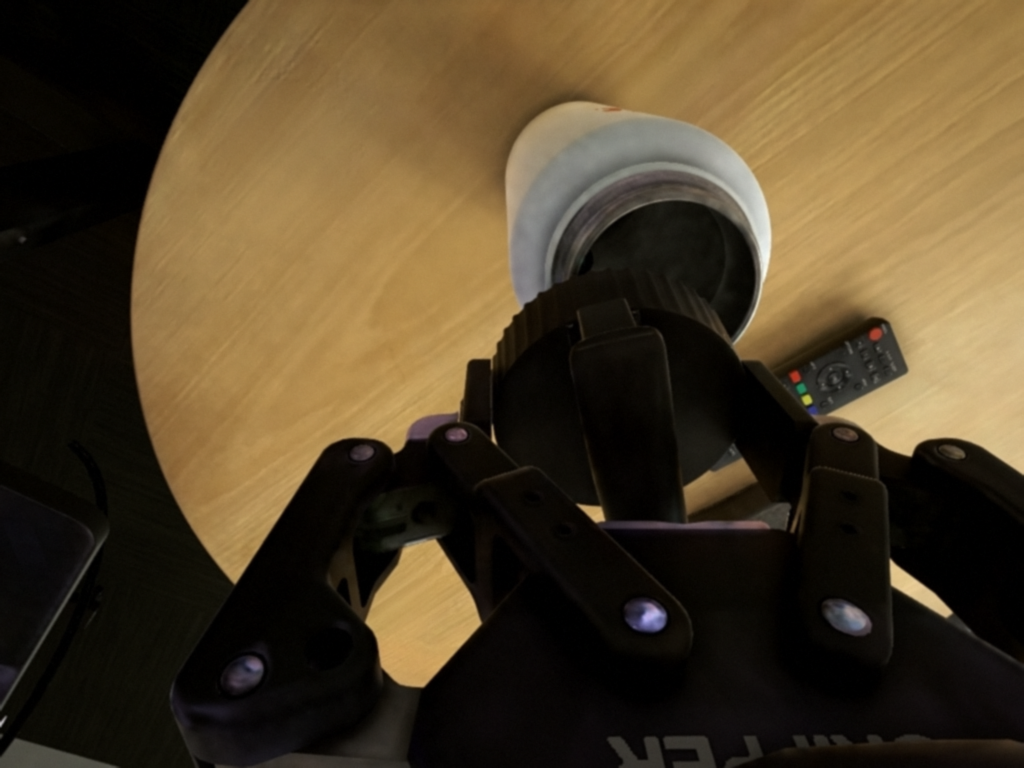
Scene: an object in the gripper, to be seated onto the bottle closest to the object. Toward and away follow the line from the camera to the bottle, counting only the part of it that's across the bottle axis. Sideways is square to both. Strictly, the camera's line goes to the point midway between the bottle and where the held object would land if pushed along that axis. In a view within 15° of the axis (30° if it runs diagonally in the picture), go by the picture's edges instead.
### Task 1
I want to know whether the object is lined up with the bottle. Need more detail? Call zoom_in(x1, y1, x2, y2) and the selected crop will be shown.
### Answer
zoom_in(380, 60, 840, 520)
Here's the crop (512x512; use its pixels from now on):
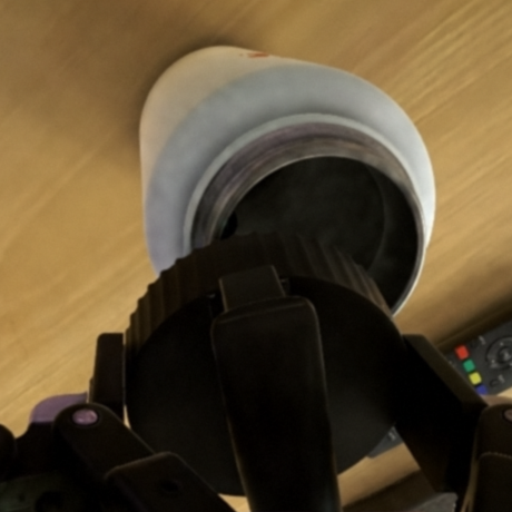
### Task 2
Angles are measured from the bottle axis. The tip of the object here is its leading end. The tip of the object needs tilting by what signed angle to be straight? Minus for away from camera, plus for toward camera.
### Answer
-8°
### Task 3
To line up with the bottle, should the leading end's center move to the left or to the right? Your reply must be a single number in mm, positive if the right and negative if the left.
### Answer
26
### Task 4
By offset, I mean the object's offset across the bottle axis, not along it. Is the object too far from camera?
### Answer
Yes
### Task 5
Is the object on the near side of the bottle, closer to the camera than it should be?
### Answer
No
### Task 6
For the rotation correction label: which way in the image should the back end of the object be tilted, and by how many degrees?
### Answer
Right, 5°
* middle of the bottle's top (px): [317, 259]
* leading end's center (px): [253, 349]
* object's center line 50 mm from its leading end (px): [290, 493]
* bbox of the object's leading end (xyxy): [123, 230, 385, 444]
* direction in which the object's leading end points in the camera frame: [-0.02, -0.59, 0.80]
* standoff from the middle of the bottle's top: 10 mm
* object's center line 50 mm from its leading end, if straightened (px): [295, 462]
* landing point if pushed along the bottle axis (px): [247, 333]
